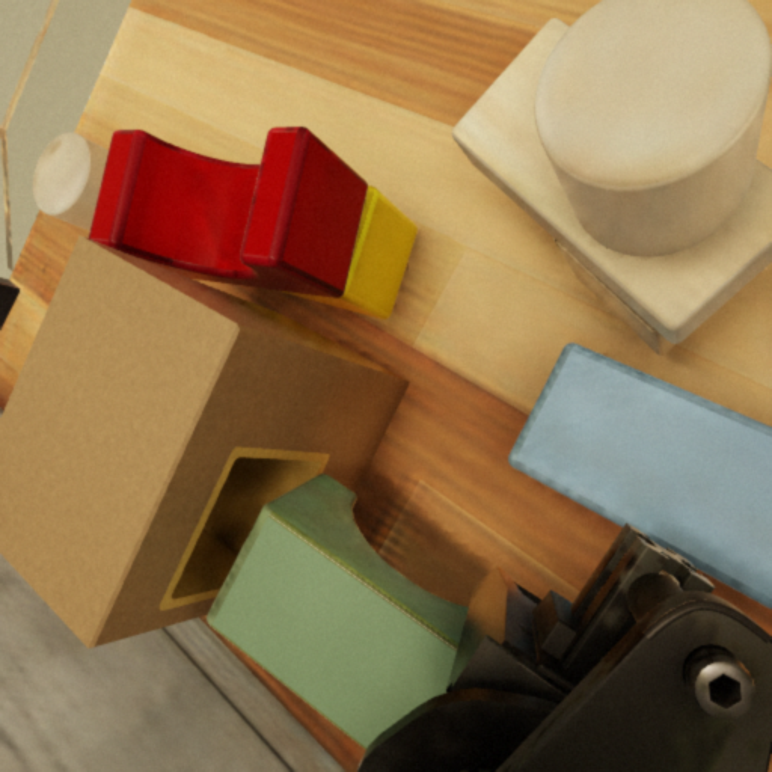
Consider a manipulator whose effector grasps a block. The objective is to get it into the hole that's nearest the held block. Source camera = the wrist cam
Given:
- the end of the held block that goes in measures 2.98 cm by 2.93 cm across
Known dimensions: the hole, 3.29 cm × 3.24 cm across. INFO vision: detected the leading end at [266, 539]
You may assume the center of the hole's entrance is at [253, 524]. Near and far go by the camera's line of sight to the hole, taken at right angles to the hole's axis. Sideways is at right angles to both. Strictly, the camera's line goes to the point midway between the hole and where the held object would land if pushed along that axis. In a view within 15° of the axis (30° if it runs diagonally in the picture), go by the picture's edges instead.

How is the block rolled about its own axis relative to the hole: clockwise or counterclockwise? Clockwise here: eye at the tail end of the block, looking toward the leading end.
Counterclockwise
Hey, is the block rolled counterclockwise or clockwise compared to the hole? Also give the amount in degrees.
Counterclockwise, 8°
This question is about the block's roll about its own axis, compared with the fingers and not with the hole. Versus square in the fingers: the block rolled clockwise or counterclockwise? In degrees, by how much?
Counterclockwise, 8°
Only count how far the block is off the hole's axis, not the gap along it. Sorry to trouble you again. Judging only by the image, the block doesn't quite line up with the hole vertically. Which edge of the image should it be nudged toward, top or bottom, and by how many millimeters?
Top, 0.9 mm
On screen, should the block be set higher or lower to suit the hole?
higher
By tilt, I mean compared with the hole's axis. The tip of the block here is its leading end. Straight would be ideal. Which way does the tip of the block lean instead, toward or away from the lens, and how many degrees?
Toward the lens, 14°
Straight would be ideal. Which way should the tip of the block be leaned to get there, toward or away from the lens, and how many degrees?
Away from the lens, 14°
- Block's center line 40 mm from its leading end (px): [418, 651]
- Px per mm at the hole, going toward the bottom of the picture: 4.7
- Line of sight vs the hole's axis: 60°
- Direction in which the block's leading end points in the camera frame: [-0.82, -0.52, 0.23]
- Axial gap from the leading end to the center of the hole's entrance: 5.0 mm
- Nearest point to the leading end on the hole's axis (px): [268, 535]
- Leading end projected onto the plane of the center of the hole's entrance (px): [251, 527]
